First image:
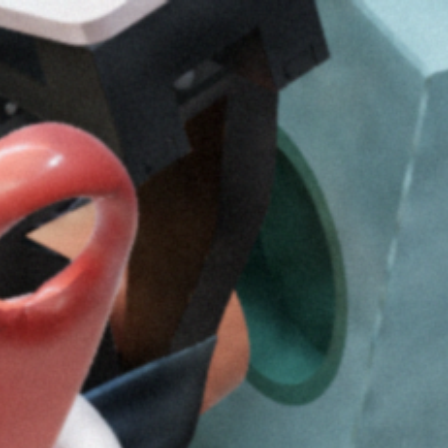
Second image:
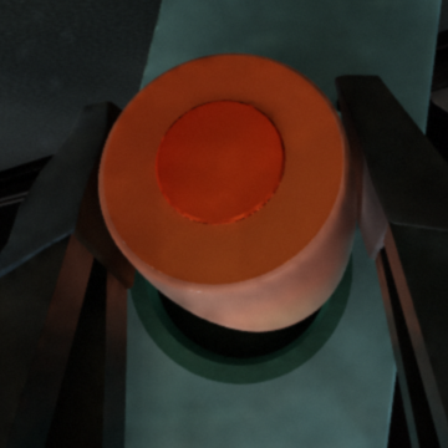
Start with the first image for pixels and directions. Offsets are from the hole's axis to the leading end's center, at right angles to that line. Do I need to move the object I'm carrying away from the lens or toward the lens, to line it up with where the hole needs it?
I need to move it toward the lens.
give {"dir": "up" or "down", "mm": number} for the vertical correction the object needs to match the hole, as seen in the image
{"dir": "up", "mm": 1.6}
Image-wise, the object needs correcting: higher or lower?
Higher
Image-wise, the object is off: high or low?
Low
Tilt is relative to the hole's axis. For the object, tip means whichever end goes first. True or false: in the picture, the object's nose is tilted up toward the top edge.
True
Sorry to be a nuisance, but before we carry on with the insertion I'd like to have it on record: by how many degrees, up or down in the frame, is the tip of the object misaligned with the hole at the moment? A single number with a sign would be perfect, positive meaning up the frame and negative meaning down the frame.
+14°
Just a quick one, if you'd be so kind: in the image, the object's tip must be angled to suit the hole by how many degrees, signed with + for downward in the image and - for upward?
+14°
